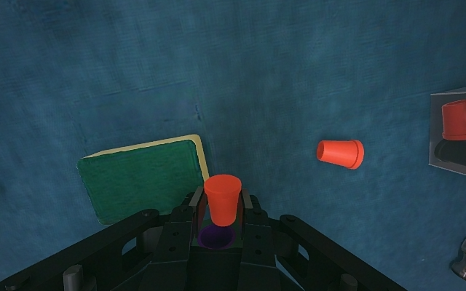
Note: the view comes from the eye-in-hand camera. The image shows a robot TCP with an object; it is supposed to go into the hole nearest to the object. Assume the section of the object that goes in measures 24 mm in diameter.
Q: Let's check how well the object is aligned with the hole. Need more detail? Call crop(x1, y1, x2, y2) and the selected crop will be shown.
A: crop(160, 140, 290, 270)
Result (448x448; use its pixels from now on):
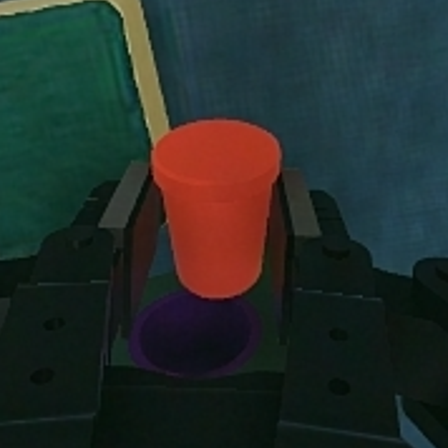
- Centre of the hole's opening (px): (195, 330)
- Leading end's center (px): (219, 270)
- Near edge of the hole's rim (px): (196, 374)
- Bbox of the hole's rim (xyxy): [138, 293, 251, 374]
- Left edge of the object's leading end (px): (177, 273)
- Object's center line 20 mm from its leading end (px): (217, 199)
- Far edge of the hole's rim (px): (194, 294)
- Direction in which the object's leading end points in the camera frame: [0.01, 0.95, 0.31]
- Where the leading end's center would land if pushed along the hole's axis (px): (222, 323)
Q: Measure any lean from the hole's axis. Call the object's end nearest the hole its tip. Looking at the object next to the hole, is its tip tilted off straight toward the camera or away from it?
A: Its tip is tilted off away from the camera.
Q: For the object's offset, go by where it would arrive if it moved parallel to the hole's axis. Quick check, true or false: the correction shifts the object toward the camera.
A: True
